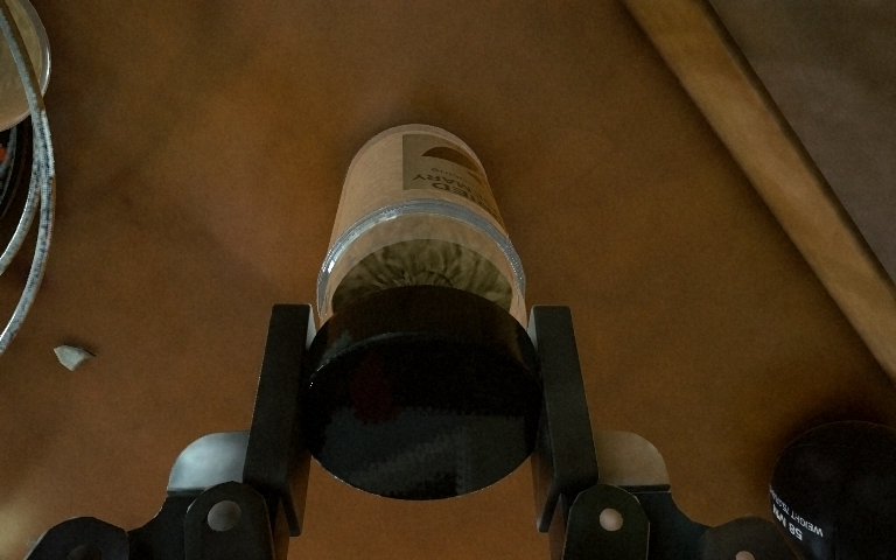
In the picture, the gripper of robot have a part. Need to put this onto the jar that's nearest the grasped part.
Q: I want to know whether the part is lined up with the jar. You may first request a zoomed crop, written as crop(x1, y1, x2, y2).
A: crop(190, 140, 610, 560)
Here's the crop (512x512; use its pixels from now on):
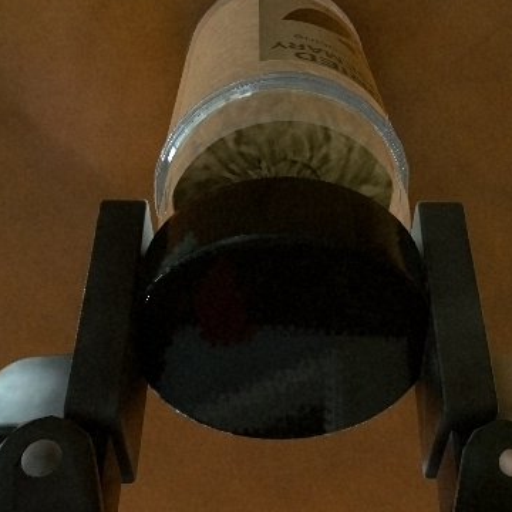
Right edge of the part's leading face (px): (423, 282)
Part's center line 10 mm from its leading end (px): (283, 335)
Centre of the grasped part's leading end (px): (282, 287)
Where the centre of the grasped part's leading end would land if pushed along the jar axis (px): (282, 271)
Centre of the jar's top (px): (285, 231)
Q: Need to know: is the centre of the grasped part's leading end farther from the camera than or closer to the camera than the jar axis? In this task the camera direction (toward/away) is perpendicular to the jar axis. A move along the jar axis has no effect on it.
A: Farther
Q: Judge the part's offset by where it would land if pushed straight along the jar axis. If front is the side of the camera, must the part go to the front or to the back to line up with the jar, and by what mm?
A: To the front, 7.2 mm.
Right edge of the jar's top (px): (412, 223)
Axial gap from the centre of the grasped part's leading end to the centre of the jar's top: 5.1 mm
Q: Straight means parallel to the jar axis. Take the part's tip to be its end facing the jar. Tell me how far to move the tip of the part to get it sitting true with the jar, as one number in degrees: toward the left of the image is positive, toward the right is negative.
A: 2°
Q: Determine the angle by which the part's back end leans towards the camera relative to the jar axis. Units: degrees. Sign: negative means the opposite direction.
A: -13
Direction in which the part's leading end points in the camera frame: [-0.03, -0.60, 0.80]
